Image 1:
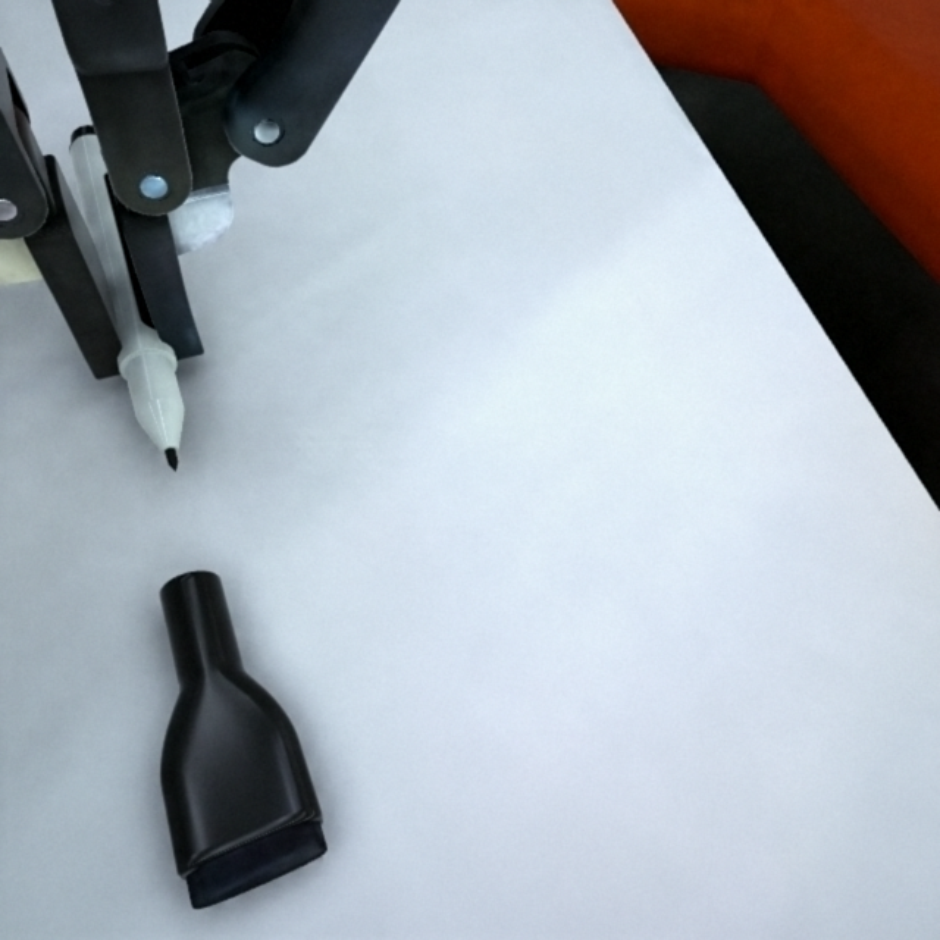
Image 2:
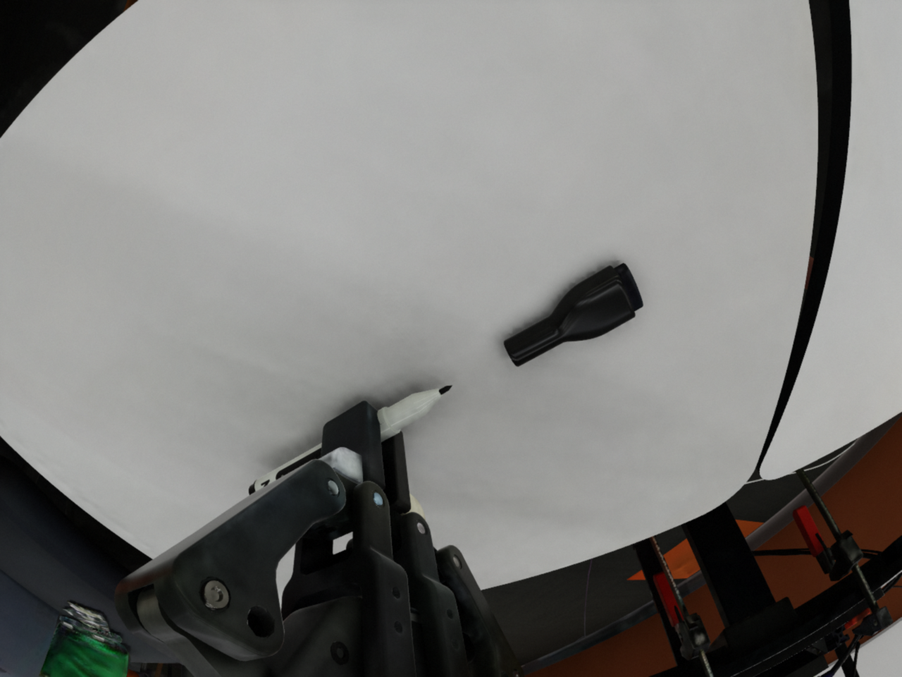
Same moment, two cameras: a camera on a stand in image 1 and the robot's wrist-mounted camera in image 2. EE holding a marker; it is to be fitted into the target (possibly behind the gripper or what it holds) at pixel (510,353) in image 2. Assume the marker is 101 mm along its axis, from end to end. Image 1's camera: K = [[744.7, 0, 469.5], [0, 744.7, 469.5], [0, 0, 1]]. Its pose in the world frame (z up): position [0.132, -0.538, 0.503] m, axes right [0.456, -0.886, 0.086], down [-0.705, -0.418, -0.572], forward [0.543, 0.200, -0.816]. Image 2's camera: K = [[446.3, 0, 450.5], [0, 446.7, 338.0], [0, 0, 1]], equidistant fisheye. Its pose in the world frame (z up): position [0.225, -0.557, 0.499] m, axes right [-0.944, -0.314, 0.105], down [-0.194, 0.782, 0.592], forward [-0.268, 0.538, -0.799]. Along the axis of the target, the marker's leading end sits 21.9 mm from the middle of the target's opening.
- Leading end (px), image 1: (175, 472)
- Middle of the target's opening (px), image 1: (190, 586)
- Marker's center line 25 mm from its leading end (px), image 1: (149, 370)
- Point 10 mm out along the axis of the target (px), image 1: (178, 537)
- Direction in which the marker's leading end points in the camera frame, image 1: [0.39, 0.80, -0.46]
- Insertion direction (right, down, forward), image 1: [0.39, 0.77, -0.50]
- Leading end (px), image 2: (452, 385)
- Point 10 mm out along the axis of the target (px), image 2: (484, 367)
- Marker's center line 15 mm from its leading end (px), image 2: (416, 405)
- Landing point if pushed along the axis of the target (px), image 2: (509, 354)
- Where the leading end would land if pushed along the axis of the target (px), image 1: (201, 573)
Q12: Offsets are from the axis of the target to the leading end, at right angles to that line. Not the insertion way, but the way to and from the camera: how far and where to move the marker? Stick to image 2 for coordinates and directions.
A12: 3.8 mm farther from the camera
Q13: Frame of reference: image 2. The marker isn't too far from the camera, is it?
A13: No, it isn't.
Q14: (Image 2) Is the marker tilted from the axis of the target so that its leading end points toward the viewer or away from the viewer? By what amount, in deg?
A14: Away, 2.4 deg
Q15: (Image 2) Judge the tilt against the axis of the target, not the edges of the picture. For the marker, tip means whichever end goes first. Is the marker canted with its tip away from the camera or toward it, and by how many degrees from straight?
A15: Tip away from the camera, 2.4°
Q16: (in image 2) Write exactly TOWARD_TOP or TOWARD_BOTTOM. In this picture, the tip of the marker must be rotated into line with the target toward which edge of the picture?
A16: TOWARD_BOTTOM
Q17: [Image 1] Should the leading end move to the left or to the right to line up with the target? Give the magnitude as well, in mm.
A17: Left, 2.1 mm
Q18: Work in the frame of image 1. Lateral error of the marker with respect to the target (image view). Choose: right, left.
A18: Right
